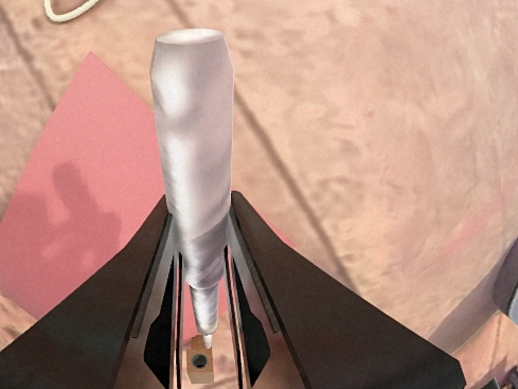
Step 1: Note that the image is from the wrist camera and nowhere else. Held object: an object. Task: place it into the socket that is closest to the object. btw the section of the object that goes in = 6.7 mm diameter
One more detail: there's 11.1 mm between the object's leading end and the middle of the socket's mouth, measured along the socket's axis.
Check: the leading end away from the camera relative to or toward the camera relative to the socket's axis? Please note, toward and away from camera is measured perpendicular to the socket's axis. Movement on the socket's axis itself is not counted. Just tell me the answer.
Away
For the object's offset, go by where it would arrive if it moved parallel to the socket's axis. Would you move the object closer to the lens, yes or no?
Yes
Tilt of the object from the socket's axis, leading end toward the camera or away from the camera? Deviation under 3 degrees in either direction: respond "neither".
neither
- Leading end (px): [207, 345]
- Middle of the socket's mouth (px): [199, 361]
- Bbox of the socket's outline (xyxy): [192, 354, 206, 367]
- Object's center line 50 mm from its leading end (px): [205, 315]
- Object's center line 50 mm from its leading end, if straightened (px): [205, 316]
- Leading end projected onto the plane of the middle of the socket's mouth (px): [208, 350]
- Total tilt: 0 degrees
